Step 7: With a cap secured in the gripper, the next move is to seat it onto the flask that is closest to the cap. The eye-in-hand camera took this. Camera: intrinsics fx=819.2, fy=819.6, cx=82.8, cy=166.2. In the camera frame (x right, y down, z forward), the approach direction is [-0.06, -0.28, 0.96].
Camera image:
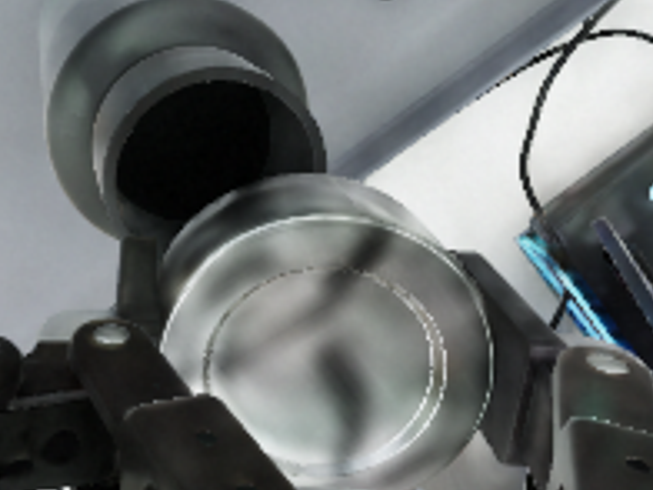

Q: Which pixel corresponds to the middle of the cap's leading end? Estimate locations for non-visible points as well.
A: [298, 314]
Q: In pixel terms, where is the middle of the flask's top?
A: [215, 179]
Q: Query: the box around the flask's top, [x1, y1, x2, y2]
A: [101, 65, 327, 284]
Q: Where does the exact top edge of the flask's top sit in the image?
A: [221, 65]
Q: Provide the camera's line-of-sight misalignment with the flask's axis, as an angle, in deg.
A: 22 degrees
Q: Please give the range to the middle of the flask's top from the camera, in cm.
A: 17.9 cm
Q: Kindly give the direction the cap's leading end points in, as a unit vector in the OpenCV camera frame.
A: [0.08, -0.29, 0.96]
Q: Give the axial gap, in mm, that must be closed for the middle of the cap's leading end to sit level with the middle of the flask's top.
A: 25.9 mm
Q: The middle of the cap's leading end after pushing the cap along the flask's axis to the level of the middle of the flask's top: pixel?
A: [262, 261]
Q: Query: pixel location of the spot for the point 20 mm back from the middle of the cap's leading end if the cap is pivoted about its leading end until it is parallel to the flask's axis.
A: [336, 368]
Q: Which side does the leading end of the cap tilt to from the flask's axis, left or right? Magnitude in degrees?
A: Right, 8 degrees
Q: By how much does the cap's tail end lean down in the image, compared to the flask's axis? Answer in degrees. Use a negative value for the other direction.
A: 0
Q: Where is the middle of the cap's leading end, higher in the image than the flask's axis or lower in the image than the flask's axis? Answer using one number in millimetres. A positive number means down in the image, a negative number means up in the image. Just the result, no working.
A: 19.2
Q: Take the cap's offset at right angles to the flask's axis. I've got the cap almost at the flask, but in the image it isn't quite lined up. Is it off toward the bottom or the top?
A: bottom
